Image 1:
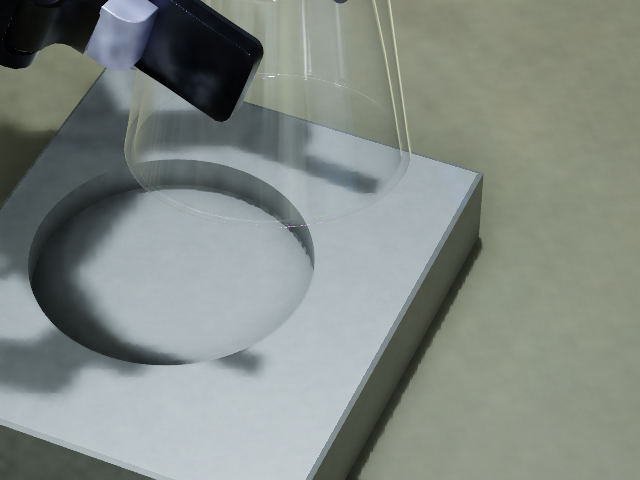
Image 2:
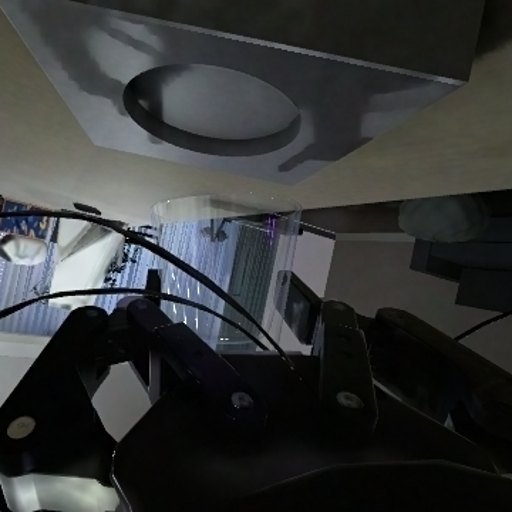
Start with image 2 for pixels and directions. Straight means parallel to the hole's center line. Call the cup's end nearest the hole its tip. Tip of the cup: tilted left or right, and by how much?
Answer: Left by 11°

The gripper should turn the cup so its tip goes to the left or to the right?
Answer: So the tip goes to the right.

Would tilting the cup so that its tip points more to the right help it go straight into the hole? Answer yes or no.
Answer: yes

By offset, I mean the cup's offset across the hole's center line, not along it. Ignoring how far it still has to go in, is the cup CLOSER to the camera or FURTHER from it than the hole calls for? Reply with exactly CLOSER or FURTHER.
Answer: FURTHER

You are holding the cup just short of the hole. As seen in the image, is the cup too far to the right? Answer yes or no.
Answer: Yes

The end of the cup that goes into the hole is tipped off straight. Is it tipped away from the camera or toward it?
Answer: away
